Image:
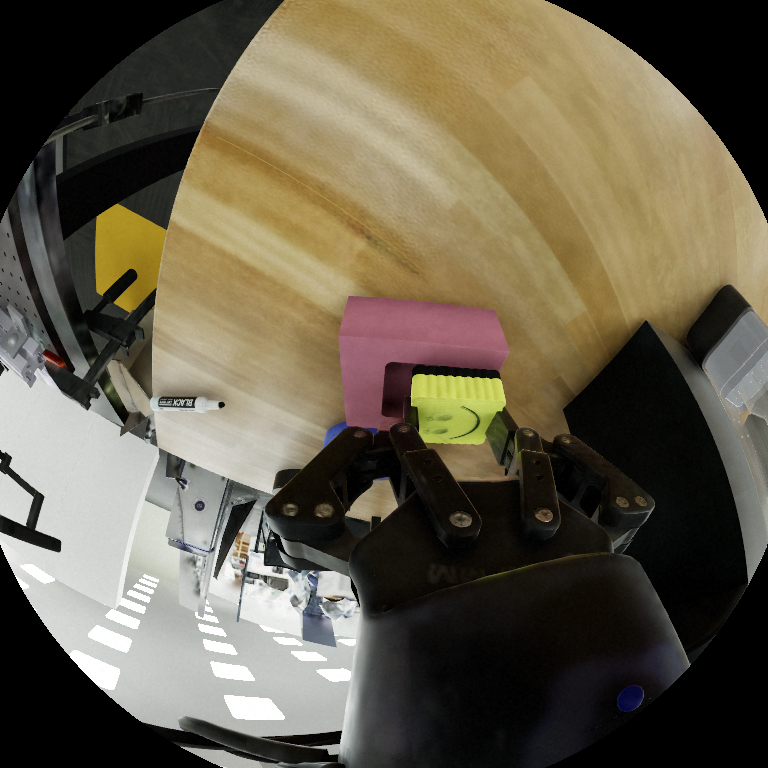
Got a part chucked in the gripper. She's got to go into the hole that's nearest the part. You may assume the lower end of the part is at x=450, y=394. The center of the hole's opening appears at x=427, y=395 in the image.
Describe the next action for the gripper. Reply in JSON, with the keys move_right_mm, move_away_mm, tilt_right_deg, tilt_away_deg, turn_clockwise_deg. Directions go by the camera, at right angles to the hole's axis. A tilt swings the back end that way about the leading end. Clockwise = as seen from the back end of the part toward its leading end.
{"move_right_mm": -14.5, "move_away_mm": 1.4, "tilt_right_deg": 1, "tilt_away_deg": 0, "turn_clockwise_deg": 4}
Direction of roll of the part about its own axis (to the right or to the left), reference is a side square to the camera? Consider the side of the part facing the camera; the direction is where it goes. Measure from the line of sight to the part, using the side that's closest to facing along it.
right
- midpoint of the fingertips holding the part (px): x=450, y=411
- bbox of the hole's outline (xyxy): [380, 361, 483, 421]
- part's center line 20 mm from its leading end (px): x=452, y=422
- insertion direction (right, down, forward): [0.05, -0.78, 0.63]
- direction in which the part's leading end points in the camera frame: [0.08, -0.78, 0.62]
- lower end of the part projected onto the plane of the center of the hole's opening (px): x=450, y=392
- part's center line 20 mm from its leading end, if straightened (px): x=453, y=422
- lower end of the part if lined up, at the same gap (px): x=427, y=397
